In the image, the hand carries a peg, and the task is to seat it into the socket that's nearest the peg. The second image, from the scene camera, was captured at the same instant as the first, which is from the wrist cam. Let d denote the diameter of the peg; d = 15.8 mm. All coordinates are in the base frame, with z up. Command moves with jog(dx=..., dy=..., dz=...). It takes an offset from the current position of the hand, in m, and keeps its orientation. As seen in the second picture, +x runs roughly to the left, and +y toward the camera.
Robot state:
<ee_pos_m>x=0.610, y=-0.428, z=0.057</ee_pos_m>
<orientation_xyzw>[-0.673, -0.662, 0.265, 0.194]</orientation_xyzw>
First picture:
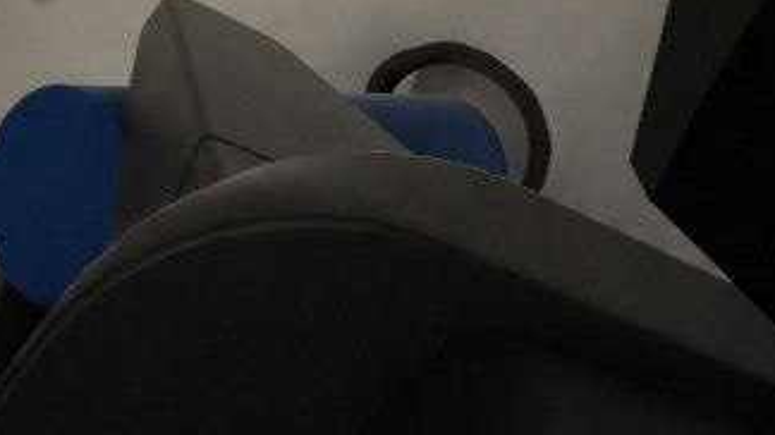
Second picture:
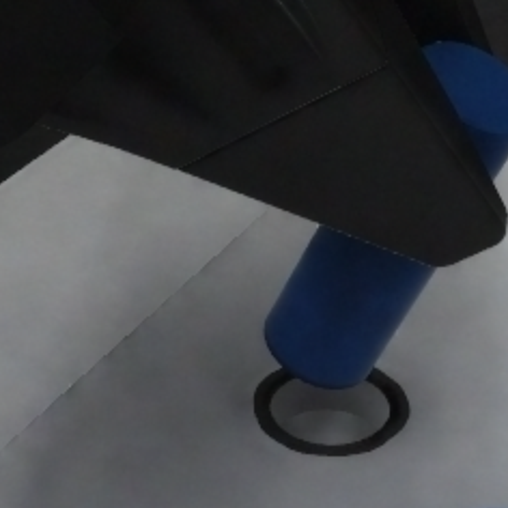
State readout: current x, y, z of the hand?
x=0.610, y=-0.428, z=0.057

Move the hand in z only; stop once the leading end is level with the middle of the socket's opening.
jog(dx=0.000, dy=0.000, dz=-0.013)
